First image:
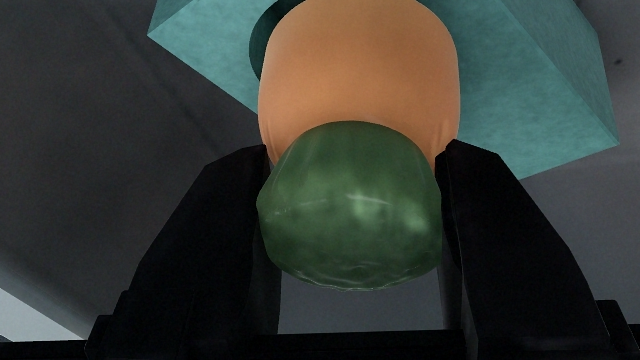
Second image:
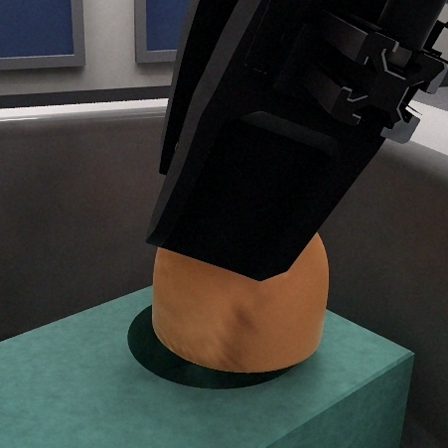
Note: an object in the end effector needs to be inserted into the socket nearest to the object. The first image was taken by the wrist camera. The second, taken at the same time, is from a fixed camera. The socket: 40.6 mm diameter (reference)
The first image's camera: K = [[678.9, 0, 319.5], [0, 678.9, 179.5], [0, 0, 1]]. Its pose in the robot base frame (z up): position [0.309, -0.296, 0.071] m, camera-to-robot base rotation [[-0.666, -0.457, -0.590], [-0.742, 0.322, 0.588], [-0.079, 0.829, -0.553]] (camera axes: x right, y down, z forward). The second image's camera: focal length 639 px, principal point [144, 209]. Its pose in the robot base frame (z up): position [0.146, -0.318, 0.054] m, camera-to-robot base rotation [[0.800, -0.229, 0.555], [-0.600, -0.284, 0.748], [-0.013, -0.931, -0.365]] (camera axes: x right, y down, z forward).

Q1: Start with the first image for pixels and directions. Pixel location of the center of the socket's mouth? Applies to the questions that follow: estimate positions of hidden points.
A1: [347, 60]

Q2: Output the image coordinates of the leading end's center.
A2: [361, 63]

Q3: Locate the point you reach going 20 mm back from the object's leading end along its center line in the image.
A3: [356, 142]

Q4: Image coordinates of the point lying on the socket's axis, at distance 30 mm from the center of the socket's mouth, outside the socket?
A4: [337, 181]

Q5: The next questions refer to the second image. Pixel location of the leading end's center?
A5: [234, 324]

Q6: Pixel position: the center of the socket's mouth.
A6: [214, 334]

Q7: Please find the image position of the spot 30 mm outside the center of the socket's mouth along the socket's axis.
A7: [217, 213]

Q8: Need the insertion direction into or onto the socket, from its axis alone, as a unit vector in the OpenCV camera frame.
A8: [0.01, 0.93, 0.36]

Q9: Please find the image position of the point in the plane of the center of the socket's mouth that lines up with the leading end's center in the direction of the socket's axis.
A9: [233, 342]

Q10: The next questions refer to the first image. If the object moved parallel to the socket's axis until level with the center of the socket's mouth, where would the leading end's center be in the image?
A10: [362, 46]

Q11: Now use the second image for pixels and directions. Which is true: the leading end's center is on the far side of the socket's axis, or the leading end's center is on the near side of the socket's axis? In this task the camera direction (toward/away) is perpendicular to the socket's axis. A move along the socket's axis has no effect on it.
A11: Near side

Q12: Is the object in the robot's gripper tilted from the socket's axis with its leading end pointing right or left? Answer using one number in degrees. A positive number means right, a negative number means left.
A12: -3

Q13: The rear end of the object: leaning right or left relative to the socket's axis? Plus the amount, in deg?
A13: Right, 3°

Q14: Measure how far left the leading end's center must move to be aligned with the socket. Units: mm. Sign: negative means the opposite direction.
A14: +4

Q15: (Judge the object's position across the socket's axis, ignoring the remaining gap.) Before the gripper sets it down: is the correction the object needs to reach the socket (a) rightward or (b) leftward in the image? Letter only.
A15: b
